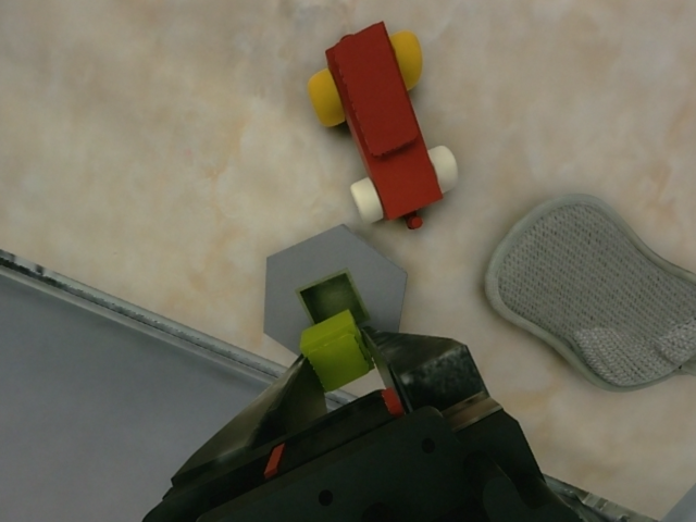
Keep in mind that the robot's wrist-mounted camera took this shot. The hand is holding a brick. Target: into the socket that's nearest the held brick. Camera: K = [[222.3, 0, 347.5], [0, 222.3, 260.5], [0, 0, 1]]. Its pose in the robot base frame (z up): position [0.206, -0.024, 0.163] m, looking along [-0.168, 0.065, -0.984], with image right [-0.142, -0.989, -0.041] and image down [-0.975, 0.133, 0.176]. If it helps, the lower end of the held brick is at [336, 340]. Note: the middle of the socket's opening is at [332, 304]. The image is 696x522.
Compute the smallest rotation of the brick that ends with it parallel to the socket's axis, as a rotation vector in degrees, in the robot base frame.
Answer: [-10, 1, 0]

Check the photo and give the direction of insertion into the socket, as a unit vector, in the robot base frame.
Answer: [0.00, 0.00, -1.00]

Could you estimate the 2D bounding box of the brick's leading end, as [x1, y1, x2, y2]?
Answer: [302, 308, 368, 372]

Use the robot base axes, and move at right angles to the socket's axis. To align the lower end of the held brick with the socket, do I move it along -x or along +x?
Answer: +x

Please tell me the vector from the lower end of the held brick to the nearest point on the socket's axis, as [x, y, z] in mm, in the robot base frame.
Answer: [22.2, -0.6, 0.0]

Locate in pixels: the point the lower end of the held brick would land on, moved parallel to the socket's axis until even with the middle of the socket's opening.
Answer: [337, 336]

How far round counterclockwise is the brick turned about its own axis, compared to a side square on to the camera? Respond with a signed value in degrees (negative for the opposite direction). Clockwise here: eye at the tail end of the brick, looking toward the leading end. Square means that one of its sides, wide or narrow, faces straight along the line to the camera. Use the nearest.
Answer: +17

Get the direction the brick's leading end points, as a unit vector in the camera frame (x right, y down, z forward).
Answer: [-0.13, -0.16, 0.98]

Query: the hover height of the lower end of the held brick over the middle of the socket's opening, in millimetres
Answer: 6 mm

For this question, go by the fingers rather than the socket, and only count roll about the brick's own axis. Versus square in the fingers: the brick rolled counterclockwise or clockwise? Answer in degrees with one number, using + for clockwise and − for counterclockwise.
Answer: -2

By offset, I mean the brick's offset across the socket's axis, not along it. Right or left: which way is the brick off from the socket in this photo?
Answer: It's off to the right.

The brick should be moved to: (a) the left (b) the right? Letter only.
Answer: a

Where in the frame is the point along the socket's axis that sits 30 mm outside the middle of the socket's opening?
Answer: [326, 326]

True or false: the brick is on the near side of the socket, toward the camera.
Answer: False

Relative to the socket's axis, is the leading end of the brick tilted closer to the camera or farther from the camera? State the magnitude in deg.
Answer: farther, 3°

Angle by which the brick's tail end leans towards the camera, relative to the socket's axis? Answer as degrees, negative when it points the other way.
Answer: +3

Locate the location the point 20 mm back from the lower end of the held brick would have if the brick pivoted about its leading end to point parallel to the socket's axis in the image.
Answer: [332, 360]

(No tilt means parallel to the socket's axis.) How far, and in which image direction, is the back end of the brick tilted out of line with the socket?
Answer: 9° to the right

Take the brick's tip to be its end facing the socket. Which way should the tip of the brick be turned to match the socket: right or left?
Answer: Right
